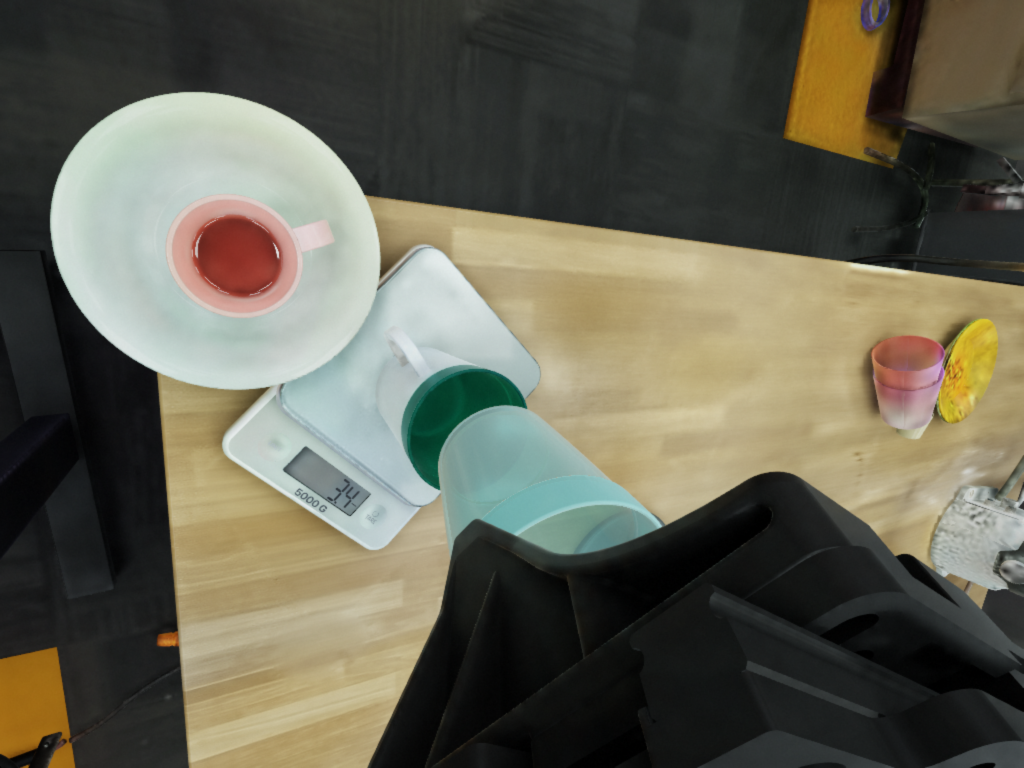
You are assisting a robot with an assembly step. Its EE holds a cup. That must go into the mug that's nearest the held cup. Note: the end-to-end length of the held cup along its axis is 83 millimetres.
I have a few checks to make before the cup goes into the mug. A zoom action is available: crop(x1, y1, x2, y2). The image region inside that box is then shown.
crop(300, 280, 610, 590)
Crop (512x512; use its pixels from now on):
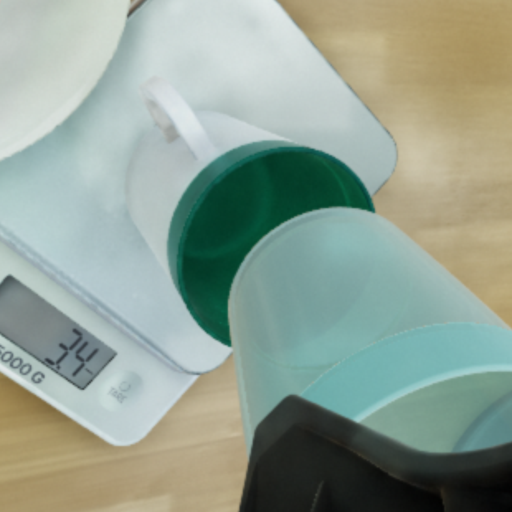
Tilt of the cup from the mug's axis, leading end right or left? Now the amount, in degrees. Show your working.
Leading end at (323, 291)
50 mm back along its center line: (387, 409)
If it were straight, that would be at (416, 368)
The difference has a component of 26.5 px left
At about 3.85 px/mm, that's 26.5 / 3.85 = 6.9 mm
Its rear end leans asin(6.9 / 50) = 8° that way, so its leading end points right
=> 8° right
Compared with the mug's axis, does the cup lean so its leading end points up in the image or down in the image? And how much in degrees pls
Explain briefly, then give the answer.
Leading end at (323, 291)
50 mm back along its center line: (387, 409)
If it were straight, that would be at (416, 368)
The difference has a component of 36.1 px down in the image
At about 3.86 px/mm, that's 36.1 / 3.86 = 9.4 mm
Its rear end leans asin(9.4 / 50) = 11° that way, so its leading end points up in the image
=> 11° up
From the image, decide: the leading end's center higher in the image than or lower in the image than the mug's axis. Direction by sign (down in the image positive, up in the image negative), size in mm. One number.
-7.8
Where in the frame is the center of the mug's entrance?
(284, 252)
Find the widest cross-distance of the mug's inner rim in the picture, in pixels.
209
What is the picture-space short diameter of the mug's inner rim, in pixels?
178
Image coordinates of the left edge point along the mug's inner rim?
(182, 271)
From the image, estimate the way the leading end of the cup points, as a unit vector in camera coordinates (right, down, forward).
[-0.32, -0.43, 0.85]
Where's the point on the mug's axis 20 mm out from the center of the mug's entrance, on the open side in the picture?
(308, 272)
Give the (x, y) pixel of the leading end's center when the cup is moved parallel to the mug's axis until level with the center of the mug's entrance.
(257, 235)
